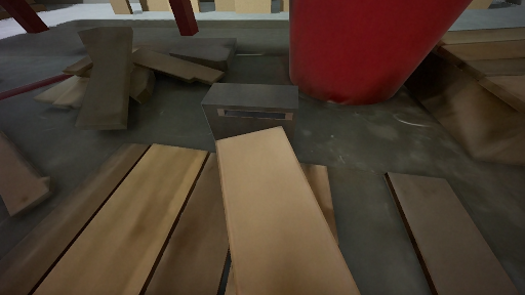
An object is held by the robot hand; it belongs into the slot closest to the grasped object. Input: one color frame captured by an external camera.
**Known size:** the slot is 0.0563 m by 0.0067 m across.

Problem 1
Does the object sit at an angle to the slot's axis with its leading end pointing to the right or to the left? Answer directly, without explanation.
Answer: Left
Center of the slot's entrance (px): (254, 114)
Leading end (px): (249, 134)
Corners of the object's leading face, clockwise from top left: (214, 140), (281, 125), (281, 129), (216, 143)
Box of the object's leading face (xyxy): [214, 125, 281, 143]
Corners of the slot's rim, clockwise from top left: (223, 109), (285, 113), (285, 119), (225, 115)
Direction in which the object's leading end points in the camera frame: [-0.27, -0.79, 0.55]
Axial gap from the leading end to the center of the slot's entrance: 26 mm
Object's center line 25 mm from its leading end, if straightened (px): (243, 159)
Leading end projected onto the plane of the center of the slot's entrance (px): (254, 114)
